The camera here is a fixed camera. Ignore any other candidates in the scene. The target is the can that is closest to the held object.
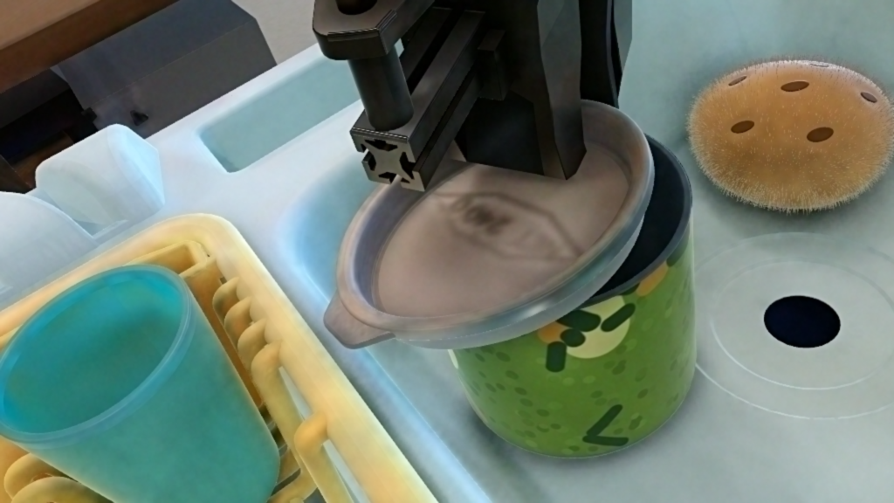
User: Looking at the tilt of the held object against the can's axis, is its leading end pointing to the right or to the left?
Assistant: Right
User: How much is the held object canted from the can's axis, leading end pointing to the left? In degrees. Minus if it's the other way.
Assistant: -10
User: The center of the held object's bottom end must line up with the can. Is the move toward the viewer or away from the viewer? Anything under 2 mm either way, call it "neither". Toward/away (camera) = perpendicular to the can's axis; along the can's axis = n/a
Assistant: Away
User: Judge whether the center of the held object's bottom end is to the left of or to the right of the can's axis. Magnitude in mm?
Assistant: Left, 10.2 mm
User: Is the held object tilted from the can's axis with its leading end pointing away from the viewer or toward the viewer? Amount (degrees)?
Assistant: Toward, 6°
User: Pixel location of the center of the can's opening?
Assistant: (542, 204)
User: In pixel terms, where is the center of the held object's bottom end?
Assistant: (500, 236)
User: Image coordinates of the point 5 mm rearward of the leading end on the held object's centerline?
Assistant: (490, 218)
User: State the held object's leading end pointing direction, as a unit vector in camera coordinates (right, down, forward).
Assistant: [0.42, 0.70, 0.58]
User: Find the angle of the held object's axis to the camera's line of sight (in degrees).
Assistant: 54°
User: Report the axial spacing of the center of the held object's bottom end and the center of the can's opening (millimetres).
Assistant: 8.4 mm
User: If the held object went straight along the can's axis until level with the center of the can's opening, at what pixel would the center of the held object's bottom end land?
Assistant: (507, 264)
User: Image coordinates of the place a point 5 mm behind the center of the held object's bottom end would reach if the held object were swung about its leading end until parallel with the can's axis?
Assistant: (495, 218)
